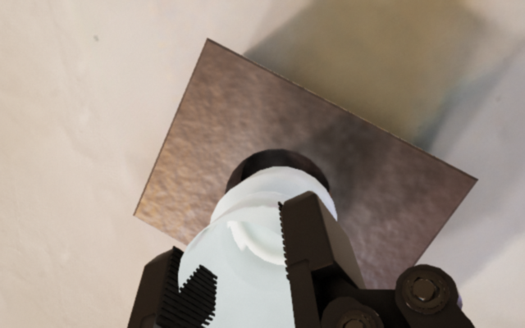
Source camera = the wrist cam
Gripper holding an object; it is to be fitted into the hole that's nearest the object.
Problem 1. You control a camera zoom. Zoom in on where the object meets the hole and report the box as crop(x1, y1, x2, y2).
crop(160, 70, 410, 320)
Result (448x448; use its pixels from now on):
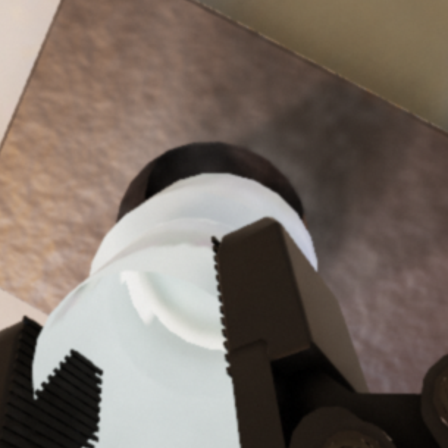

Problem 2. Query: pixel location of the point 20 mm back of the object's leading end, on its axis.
[195, 310]

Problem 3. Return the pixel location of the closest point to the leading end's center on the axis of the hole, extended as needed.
[205, 248]

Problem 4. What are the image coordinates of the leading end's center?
[219, 268]

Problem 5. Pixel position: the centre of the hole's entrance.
[208, 240]

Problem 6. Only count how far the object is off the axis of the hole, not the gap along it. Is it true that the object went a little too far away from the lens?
Yes

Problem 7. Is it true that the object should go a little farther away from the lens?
No

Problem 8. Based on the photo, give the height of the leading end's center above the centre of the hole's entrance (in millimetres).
4.8

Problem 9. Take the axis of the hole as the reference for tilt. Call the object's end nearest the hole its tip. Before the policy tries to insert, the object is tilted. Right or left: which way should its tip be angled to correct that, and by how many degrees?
Left, 5.0 degrees

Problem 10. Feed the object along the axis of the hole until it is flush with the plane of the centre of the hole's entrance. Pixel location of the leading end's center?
[221, 259]

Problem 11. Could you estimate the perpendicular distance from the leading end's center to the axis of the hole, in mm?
4.7
